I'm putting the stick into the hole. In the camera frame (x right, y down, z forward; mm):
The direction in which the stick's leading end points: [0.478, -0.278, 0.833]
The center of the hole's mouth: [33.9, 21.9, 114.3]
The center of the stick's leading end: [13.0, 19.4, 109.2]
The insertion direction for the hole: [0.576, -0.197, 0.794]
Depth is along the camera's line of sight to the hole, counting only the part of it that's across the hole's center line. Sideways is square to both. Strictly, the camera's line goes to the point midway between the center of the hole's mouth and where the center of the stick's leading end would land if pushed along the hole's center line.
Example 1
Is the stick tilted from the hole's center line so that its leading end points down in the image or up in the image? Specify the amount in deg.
8° up
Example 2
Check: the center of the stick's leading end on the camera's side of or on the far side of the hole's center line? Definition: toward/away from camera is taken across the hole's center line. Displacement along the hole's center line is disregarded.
far side
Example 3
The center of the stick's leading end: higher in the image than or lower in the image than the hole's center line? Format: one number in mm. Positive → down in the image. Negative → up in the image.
-13
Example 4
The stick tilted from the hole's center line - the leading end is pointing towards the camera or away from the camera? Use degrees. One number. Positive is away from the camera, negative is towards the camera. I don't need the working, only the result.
1
